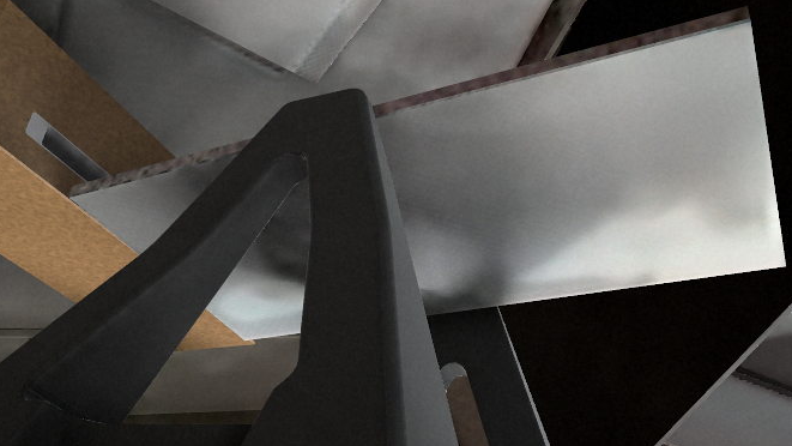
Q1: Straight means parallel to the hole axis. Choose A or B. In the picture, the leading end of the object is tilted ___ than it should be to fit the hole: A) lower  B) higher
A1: A
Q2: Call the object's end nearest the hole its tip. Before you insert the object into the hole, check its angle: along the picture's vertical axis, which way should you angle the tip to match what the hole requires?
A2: Up
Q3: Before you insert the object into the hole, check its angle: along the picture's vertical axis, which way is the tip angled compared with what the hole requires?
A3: Down
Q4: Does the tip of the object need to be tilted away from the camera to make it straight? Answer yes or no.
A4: yes
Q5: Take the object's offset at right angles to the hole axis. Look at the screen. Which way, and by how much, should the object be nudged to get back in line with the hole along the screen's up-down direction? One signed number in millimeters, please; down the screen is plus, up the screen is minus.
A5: -11 mm
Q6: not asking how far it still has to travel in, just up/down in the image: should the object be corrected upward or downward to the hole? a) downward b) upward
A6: b
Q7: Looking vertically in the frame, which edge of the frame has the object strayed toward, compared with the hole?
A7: The bottom edge
